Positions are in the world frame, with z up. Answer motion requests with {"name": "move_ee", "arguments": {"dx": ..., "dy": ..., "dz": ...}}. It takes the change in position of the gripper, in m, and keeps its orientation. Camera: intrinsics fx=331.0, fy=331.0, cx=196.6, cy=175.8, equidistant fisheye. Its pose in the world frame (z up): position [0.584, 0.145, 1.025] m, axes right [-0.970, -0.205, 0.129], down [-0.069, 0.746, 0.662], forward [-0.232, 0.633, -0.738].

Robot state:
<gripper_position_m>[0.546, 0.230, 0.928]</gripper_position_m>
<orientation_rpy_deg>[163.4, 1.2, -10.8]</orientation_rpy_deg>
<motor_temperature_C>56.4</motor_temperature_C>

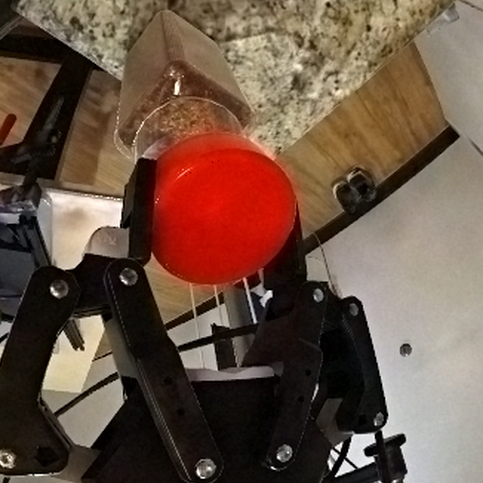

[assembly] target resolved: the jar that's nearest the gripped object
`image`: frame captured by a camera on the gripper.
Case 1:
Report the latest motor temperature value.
56.4 C
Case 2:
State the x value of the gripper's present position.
0.546 m
